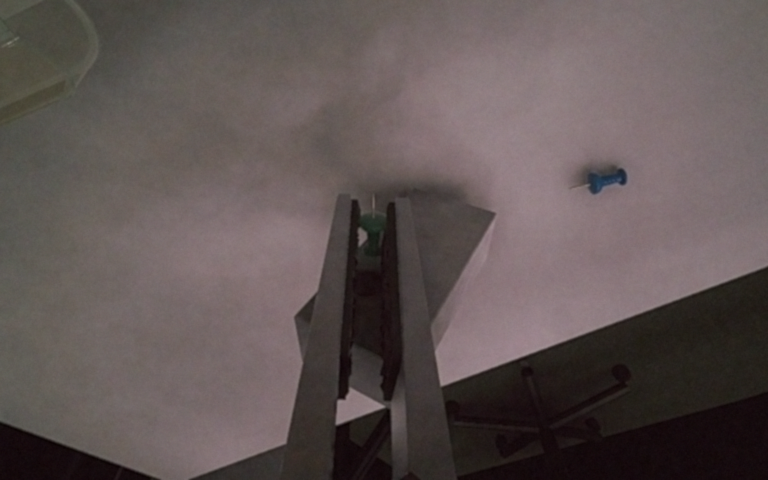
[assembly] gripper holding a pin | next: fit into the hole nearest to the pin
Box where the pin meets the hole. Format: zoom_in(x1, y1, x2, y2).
zoom_in(290, 160, 430, 300)
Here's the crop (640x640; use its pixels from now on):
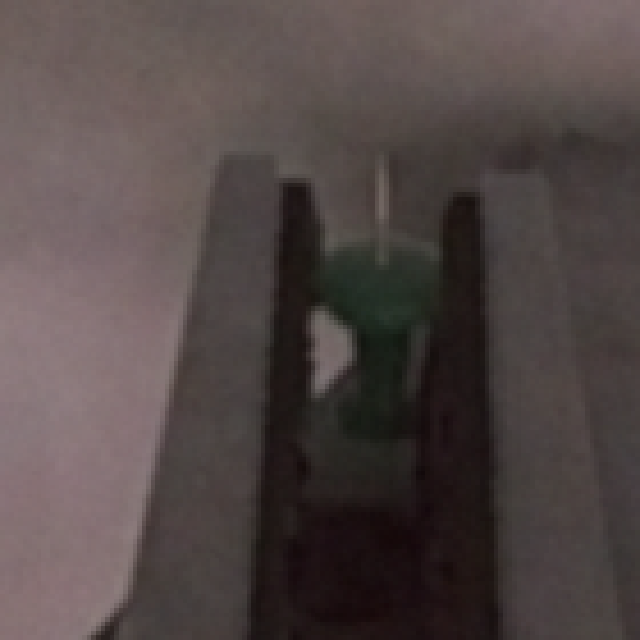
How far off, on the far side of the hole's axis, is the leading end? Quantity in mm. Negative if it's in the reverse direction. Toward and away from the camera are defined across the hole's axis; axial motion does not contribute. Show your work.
Leading end at (380, 414), hole at (349, 557)
Gap along the axis ≈ 4.7 mm
Pushed straight in, it lands at (380, 463)
Its miss has a component of 94.3 px away from the camera
Scale that way ≈ 9.99 px/mm
Offset = 94.3 / 9.99 = 9.4 mm
Answer: +9.4
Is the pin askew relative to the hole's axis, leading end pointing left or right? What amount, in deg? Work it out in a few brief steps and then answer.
Leading end at (380, 414)
20 mm back along its center line: (380, 174)
If it were straight, that would be at (381, 177)
The difference has a component of 0.4 px left
At about 15.72 px/mm, that's 0.4 / 15.72 = 0.0 mm
Its tail end leans asin(0.0 / 20) = 0° that way
Answer: 0 degrees
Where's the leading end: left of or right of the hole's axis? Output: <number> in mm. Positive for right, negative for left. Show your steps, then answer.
Leading end at (380, 414), hole at (349, 557)
Gap along the axis ≈ 4.7 mm
Pushed straight in, it lands at (380, 463)
Its miss has a component of 32.0 px right
Scale that way ≈ 14.29 px/mm
Offset = 32.0 / 14.29 = 2.2 mm
Answer: +2.2
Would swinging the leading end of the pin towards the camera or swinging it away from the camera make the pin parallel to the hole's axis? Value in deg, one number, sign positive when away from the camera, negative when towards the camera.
+1
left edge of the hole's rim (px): (273, 558)
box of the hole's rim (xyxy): [273, 505, 425, 614]
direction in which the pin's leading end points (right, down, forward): [-0.02, 0.78, 0.63]
